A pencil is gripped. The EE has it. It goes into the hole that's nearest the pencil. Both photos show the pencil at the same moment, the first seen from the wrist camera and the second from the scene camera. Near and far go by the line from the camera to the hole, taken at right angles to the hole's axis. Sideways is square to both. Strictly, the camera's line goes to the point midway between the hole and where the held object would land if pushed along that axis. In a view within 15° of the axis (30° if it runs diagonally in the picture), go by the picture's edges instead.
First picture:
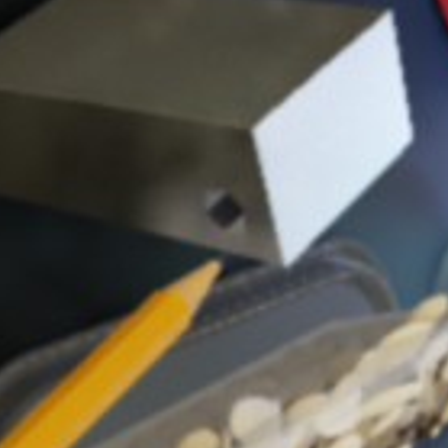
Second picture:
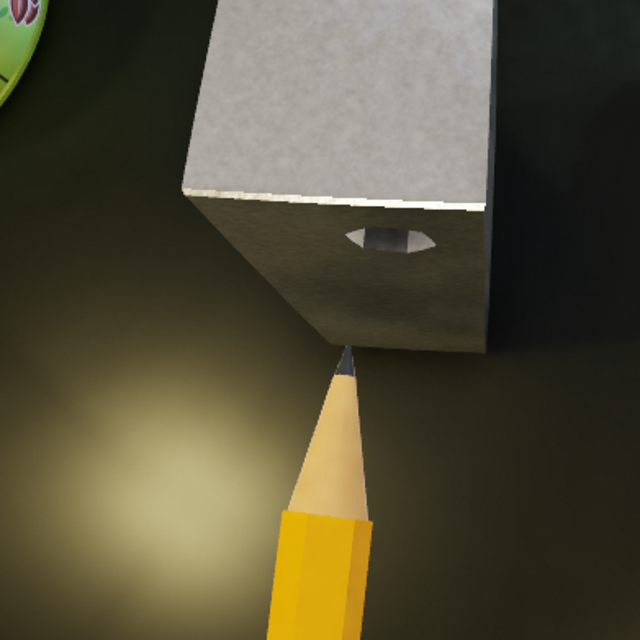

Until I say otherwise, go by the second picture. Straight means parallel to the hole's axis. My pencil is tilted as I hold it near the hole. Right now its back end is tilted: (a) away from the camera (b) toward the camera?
b
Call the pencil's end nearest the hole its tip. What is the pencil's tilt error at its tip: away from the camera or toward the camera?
The tip is off by 3° away from the camera.
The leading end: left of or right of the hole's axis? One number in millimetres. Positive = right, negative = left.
-3.3
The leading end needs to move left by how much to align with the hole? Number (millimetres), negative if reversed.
-3.3
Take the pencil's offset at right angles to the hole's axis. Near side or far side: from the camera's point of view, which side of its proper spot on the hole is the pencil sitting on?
Near side
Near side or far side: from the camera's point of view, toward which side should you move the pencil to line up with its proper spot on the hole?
Far side
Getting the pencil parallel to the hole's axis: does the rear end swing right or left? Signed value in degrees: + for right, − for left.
+2
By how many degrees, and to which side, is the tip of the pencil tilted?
2° to the right
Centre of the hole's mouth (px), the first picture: [224, 211]
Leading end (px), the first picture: [225, 255]
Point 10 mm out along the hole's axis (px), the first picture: [192, 240]
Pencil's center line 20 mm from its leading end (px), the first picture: [159, 321]
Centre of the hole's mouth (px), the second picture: [391, 240]
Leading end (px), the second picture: [348, 345]
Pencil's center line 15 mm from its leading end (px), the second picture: [329, 505]
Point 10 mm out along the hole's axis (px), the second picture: [383, 330]
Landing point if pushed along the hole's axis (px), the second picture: [361, 207]
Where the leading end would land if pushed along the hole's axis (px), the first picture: [269, 214]
